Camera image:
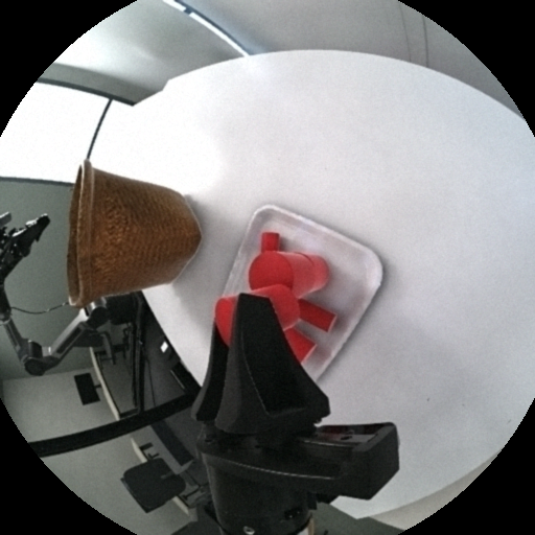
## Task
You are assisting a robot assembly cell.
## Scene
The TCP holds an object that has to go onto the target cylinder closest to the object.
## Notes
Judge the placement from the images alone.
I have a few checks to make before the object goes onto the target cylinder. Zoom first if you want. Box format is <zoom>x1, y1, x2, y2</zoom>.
<zoom>200, 220, 370, 390</zoom>
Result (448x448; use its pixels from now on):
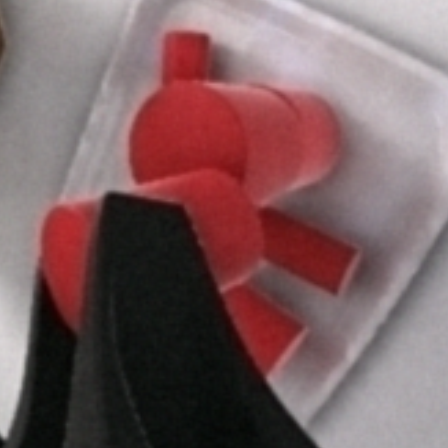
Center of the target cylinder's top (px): (182, 152)
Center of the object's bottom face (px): (217, 227)
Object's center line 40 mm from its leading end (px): (105, 266)
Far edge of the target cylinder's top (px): (128, 166)
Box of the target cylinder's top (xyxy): [127, 80, 245, 223]
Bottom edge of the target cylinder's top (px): (197, 223)
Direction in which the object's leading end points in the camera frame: [0.74, -0.12, 0.67]
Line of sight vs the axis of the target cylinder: 34°
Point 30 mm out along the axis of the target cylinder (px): (120, 159)
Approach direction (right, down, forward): [0.56, -0.01, 0.83]
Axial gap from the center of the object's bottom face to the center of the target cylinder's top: 5.4 mm
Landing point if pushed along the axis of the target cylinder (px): (226, 224)

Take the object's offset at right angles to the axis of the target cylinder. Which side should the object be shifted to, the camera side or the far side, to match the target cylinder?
The far side, 10.1 mm.

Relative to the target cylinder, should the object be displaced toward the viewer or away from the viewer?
Away from the viewer

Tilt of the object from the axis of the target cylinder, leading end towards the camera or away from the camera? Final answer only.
Towards

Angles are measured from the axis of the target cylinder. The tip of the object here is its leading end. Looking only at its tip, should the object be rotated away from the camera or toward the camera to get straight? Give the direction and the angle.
Away from the camera, 15°

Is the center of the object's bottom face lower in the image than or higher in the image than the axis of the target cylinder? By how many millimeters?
Lower, 24.3 mm

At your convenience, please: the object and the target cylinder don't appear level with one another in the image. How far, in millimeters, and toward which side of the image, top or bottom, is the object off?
Toward the bottom, 24.3 mm

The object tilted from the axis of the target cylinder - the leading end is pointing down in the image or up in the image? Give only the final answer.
Up

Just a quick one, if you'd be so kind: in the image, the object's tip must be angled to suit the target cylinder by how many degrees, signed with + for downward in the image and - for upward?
+3°
